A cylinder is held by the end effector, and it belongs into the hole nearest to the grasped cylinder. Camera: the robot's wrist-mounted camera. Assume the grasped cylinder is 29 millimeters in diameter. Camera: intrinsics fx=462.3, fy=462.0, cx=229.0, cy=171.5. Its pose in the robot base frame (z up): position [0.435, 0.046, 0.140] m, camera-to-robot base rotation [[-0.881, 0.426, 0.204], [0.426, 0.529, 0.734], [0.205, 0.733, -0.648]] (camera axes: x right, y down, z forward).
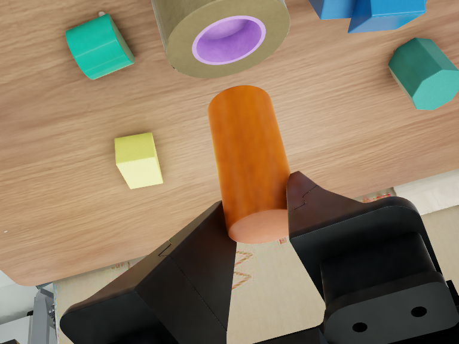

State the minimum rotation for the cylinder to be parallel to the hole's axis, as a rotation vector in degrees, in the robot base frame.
[-15, -1, 2]
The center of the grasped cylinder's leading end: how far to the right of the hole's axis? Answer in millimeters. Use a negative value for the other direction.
-4.9
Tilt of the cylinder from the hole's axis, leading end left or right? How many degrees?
4° right
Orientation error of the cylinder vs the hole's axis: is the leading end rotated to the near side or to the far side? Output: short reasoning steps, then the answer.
If it were straight, the cylinder would be seen about 64° from end-on
It's seen about 50° from end-on
Its tail end leans 64 - 50 = 14° to the near side, so its leading end points to the far side
So: Far side
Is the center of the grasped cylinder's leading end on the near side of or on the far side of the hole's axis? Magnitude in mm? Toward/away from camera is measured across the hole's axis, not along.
10.7 mm to the near side
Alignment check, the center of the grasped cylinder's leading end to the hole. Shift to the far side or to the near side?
Far side
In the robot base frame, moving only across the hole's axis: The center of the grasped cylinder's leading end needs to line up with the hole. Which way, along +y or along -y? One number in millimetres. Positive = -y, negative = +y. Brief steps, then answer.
Move right ≈ 4.9 mm, along [-0.98, 0.18, 0.02]
Move to the far side ≈ 10.7 mm, along [0.17, 0.91, -0.37]
y: 4.9 × 0.18 + 10.7 × 0.91 = 10.6 mm
So: -10.6
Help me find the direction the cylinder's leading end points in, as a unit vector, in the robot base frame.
[-0.11, -0.11, -0.99]
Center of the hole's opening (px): (229, 41)
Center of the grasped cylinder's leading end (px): (239, 107)
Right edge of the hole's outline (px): (261, 30)
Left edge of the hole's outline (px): (197, 53)
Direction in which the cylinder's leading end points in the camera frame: [-0.15, -0.83, 0.54]
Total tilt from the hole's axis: 15°
